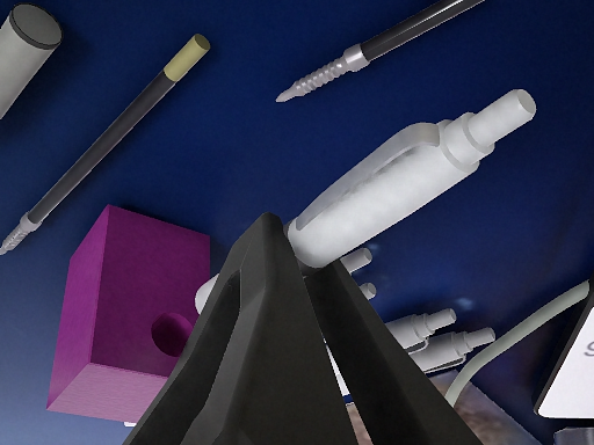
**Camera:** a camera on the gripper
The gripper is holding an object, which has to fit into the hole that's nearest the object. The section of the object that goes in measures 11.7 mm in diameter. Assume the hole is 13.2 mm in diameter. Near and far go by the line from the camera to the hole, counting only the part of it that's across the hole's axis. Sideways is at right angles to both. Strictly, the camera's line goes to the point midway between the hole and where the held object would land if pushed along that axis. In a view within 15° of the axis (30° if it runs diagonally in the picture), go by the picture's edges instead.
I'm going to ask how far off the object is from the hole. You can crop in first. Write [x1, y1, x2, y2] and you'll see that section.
[80, 270, 230, 420]
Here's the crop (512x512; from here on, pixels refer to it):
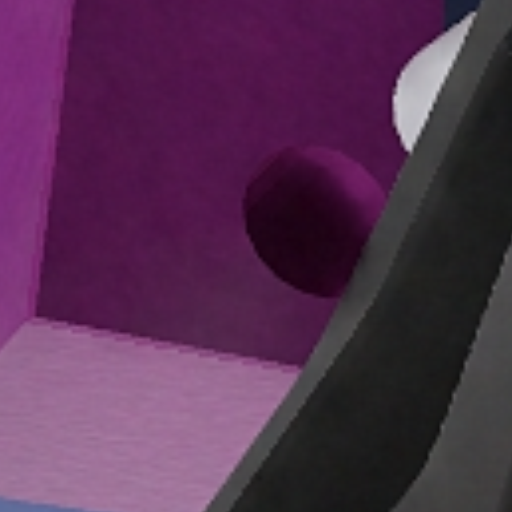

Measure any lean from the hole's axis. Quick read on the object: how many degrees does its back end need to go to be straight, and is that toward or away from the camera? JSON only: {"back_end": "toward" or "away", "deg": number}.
{"back_end": "away", "deg": 7.4}

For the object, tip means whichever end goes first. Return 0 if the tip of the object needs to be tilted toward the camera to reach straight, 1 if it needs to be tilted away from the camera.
0

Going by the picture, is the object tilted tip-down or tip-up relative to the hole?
tip-up

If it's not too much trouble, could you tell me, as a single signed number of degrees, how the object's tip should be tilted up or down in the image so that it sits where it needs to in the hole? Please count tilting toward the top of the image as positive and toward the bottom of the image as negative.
-5.4°

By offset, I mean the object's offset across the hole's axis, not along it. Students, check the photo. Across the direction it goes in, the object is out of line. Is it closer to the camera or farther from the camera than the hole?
Farther

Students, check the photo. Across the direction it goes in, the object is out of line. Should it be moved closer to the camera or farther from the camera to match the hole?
Closer
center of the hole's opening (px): [320, 220]
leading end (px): [463, 115]
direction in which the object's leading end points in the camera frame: [-0.56, 0.40, 0.73]
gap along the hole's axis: 19.6 mm
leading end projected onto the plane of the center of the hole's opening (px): [345, 227]
